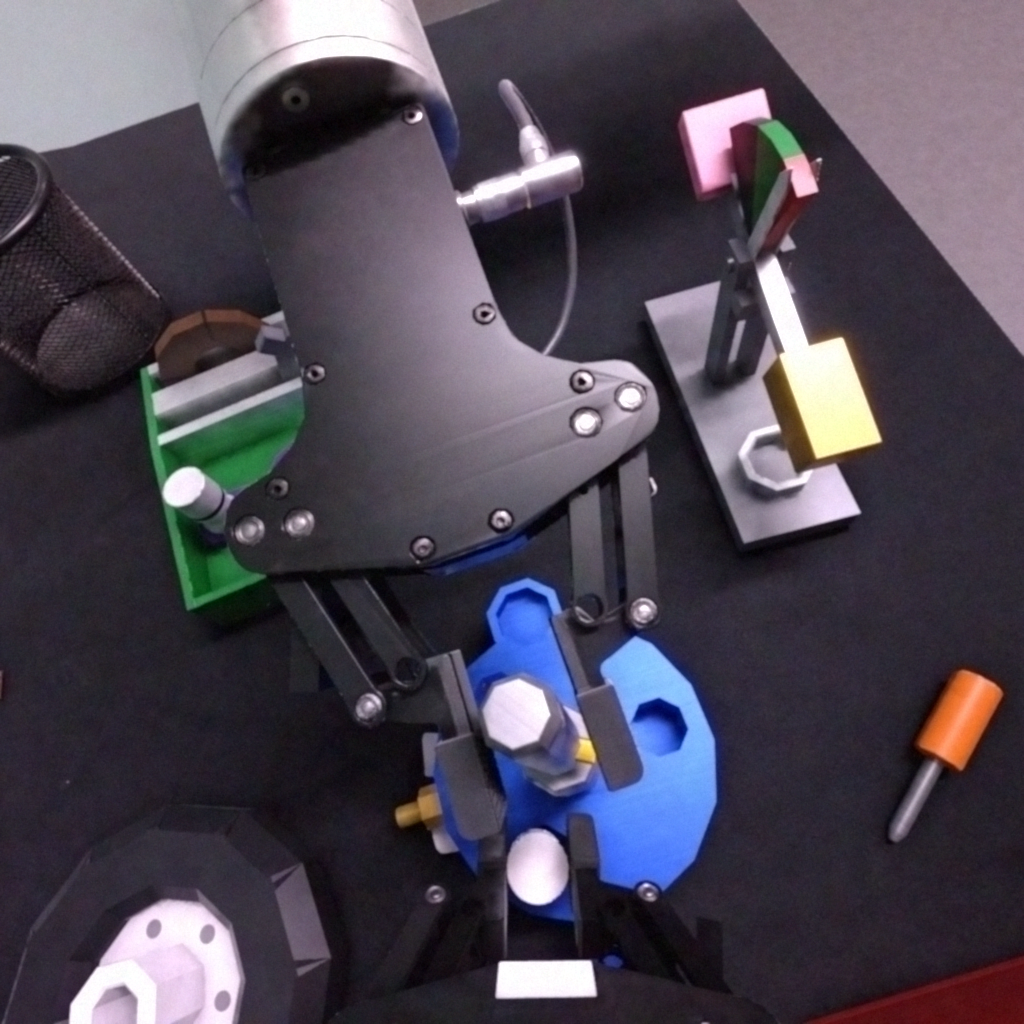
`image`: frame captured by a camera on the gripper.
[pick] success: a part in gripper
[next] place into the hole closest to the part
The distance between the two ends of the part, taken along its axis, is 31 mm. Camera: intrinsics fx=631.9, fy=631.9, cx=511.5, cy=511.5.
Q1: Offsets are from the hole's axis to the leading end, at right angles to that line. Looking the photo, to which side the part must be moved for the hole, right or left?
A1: Right
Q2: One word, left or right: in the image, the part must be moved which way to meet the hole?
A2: right
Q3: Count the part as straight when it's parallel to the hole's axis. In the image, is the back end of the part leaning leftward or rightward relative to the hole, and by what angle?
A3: Rightward, 8°
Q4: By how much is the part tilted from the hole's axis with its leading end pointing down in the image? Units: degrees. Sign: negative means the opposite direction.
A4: 0
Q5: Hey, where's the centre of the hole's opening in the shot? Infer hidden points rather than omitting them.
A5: (543,857)
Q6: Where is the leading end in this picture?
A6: (536,859)
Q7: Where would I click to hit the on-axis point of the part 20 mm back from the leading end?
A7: (537,864)
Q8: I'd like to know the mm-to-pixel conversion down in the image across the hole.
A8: 3.4
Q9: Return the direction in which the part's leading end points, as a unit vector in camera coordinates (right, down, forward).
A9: [0.03, 0.42, 0.91]
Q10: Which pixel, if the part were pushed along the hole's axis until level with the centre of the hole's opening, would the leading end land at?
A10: (537,858)
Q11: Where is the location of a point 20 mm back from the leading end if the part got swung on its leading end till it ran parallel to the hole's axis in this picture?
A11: (528,864)
